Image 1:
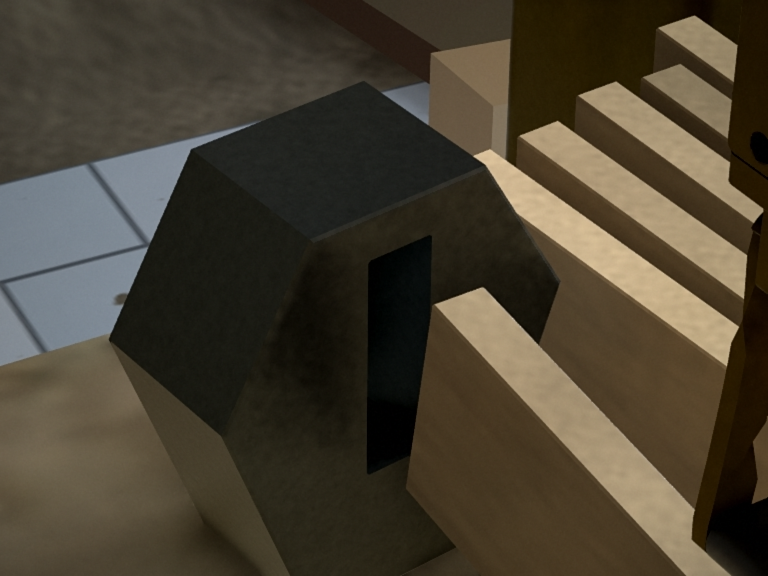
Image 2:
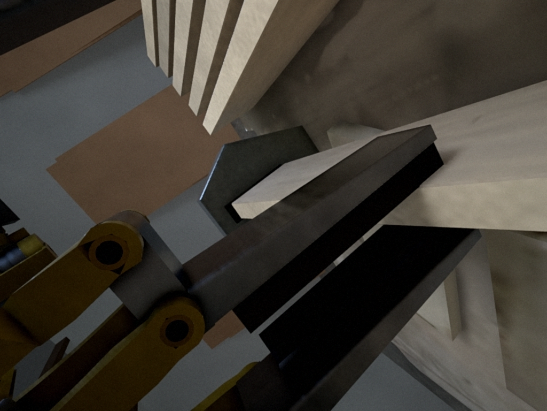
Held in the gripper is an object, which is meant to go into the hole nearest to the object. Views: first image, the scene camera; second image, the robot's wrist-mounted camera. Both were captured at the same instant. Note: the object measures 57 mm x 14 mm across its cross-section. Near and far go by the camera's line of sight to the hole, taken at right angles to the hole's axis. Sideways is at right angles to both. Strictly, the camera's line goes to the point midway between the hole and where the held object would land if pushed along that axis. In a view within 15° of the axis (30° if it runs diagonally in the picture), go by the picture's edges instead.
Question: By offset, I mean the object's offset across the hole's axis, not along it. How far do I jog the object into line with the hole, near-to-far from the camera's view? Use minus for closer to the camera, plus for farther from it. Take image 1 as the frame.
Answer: -2 mm
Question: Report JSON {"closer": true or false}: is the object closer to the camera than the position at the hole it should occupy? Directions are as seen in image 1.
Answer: {"closer": false}
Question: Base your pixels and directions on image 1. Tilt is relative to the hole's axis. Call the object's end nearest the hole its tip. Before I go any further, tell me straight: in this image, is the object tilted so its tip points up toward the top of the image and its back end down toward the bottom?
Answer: Yes
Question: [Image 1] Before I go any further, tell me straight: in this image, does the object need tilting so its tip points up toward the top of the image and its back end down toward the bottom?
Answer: No
